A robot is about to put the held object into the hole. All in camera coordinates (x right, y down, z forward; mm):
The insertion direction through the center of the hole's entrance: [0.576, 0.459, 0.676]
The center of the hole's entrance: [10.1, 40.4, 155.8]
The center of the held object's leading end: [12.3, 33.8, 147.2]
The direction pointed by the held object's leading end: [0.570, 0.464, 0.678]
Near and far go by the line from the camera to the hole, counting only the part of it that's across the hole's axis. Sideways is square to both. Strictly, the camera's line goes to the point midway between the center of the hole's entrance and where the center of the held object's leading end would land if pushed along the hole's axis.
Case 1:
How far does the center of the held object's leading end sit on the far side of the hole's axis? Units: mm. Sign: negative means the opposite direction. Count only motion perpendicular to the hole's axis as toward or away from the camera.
-6.1
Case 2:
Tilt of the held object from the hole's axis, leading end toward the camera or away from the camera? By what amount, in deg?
0°
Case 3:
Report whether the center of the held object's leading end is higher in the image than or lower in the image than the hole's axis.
higher
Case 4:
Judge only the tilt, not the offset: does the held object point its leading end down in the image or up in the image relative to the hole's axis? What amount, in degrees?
0°
